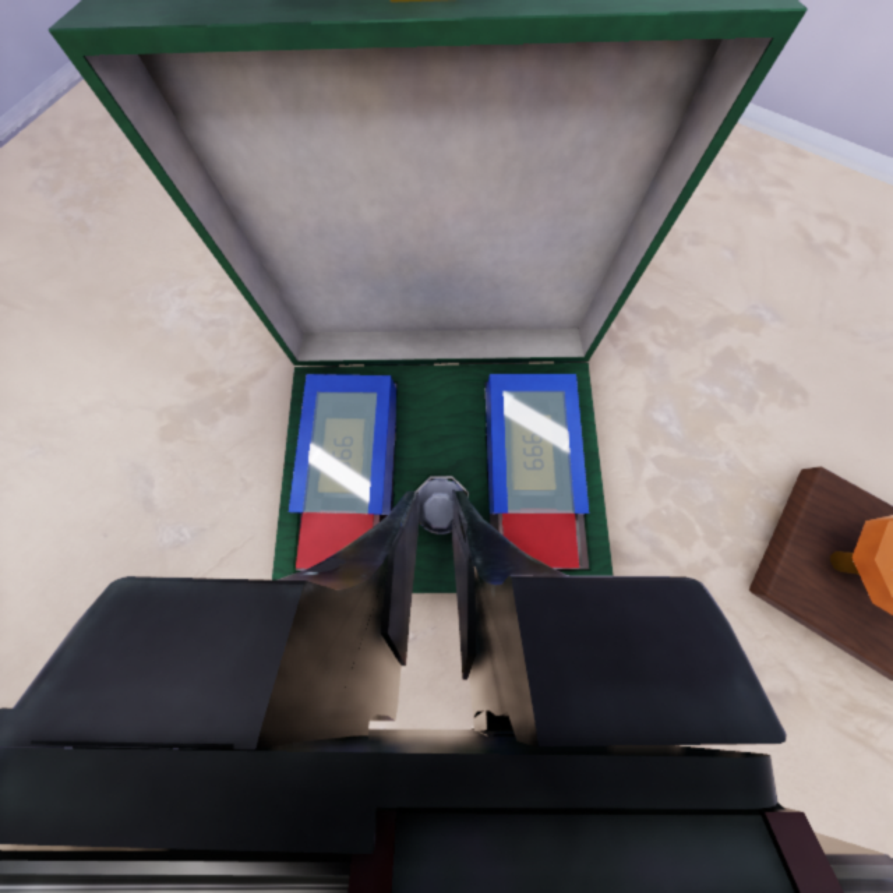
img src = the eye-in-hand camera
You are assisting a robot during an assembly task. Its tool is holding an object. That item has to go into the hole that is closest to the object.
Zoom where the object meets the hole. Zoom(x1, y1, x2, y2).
zoom(360, 430, 500, 570)
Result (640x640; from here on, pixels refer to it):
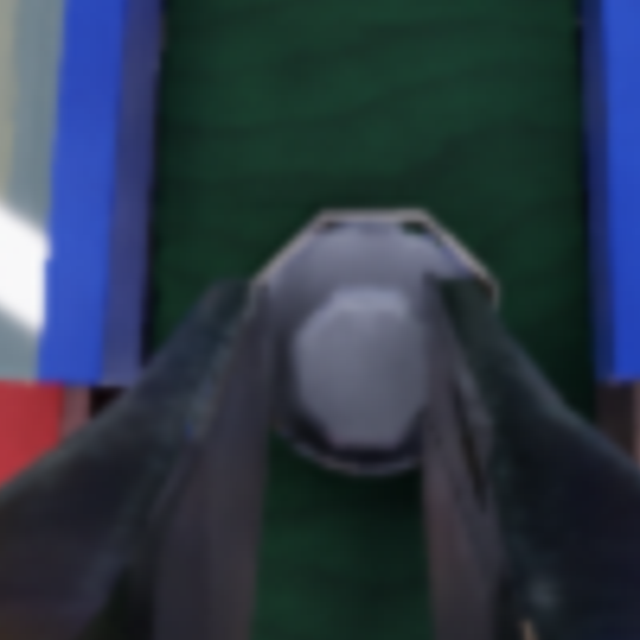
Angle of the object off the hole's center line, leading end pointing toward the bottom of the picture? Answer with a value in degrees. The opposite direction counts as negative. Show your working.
Leading end at (373, 334)
20 mm back along its center line: (367, 361)
If it were straight, that would be at (366, 325)
The difference has a component of 36.0 px toward the bottom of the picture
At about 10.16 px/mm, that's 36.0 / 10.16 = 3.5 mm
Its back end leans asin(3.5 / 20) = 10° that way, so its leading end points toward the top of the picture
Answer: -10
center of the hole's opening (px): (371, 335)
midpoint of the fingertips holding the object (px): (365, 258)
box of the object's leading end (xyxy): [258, 220, 488, 449]
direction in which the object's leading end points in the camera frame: [0.01, 0.05, 1.00]
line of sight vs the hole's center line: 3 degrees
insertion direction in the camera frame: [0.01, 0.22, 0.97]
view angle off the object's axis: 8 degrees
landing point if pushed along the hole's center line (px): (373, 336)
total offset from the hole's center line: 0.3 mm
